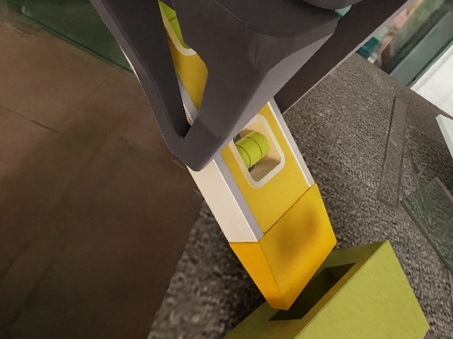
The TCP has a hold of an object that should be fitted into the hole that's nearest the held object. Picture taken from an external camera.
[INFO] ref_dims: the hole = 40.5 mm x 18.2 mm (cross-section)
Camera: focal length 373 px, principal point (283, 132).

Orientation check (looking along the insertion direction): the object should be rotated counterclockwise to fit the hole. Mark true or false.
True
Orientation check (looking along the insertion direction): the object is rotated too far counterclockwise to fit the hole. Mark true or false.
False
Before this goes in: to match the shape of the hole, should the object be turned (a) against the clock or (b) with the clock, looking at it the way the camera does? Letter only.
a
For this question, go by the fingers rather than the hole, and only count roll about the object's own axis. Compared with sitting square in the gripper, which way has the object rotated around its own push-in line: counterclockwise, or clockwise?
It has rotated counterclockwise, by 2 degrees.
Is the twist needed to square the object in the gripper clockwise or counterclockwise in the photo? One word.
clockwise
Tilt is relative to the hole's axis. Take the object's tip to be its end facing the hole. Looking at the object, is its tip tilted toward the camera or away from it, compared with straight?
away
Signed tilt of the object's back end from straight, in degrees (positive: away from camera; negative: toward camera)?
-15°
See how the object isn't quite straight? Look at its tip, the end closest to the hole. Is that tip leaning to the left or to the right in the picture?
Right
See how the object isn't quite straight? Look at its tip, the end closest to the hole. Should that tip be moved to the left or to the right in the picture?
Left
